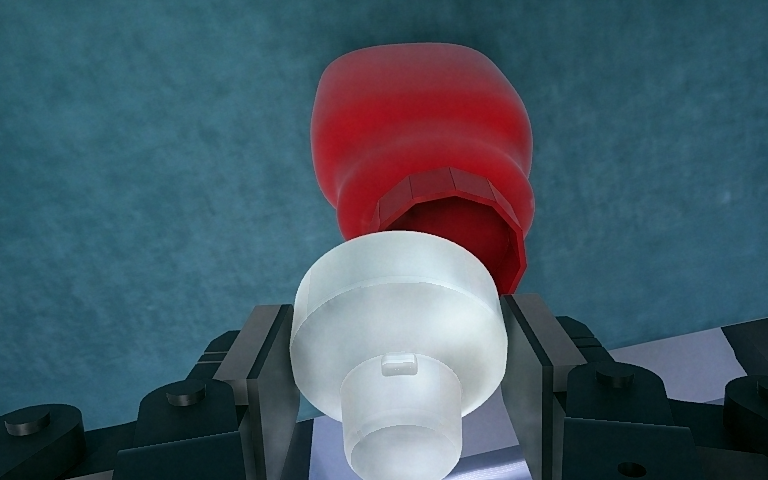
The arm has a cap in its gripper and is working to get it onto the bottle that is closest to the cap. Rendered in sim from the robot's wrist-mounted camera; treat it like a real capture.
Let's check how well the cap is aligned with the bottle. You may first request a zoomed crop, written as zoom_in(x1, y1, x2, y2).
zoom_in(200, 20, 660, 480)
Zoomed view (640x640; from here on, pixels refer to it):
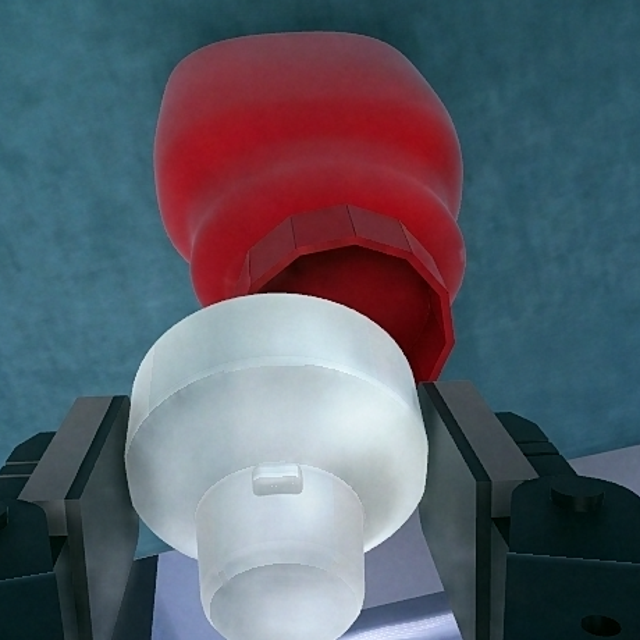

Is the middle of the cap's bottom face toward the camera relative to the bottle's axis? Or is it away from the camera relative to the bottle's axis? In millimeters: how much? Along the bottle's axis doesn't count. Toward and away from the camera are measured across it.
0 mm

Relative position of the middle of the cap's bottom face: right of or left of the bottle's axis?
left

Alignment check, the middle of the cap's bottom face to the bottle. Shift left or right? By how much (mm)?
right, 12 mm

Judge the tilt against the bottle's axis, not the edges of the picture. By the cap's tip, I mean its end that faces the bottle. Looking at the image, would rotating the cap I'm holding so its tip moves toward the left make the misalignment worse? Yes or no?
No

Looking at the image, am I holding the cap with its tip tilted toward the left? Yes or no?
No

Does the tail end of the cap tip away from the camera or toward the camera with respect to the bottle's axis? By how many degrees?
away, 9°

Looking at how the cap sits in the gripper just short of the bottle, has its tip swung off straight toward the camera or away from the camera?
Its tip has swung 9° toward the camera.

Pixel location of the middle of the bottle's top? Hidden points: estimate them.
[344, 339]

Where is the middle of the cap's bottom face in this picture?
[273, 404]

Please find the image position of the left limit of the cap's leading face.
[135, 421]

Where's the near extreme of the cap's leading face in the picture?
[251, 292]

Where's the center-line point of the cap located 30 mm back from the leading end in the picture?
[281, 572]

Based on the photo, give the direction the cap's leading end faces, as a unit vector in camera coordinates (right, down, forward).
[-0.02, -0.60, 0.80]

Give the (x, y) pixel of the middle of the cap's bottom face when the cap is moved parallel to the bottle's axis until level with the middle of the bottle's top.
[269, 353]

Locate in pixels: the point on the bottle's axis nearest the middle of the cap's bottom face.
[356, 389]
